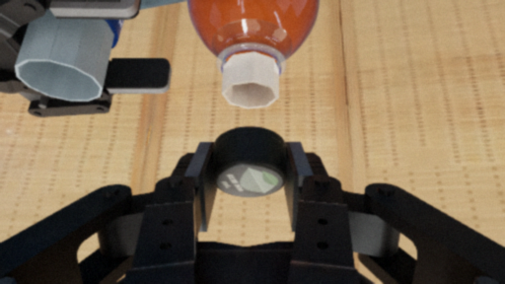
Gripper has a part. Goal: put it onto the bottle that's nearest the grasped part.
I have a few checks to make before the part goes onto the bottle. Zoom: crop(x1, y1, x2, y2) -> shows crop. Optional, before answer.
crop(170, 40, 350, 220)
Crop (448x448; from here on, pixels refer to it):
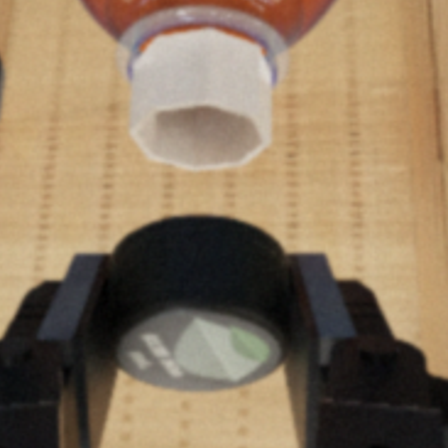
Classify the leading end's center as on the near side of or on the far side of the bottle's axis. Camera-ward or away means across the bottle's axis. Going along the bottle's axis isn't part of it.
far side
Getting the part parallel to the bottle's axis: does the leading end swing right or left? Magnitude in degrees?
right, 2°
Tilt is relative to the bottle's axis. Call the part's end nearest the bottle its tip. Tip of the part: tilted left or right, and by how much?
Left by 2°
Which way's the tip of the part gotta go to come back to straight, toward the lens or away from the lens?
Toward
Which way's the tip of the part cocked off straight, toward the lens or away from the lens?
Away
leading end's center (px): (198, 266)
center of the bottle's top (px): (201, 138)
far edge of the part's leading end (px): (197, 311)
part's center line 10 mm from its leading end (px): (199, 317)
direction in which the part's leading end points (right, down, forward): [-0.01, -0.83, 0.56]
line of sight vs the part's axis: 57°
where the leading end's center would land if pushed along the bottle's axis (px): (202, 149)
